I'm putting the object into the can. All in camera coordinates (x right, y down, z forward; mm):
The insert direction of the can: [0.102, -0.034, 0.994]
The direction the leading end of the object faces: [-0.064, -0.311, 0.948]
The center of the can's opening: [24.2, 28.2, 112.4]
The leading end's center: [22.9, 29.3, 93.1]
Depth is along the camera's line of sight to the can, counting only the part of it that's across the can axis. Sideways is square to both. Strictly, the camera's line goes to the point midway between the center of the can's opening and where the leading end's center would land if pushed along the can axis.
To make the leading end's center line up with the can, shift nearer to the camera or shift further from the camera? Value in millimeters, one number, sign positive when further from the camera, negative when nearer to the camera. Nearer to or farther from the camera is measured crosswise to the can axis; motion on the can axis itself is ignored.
-0.6
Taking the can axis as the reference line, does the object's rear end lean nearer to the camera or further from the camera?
further
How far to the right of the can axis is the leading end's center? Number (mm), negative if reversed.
0.4
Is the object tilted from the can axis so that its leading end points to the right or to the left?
left
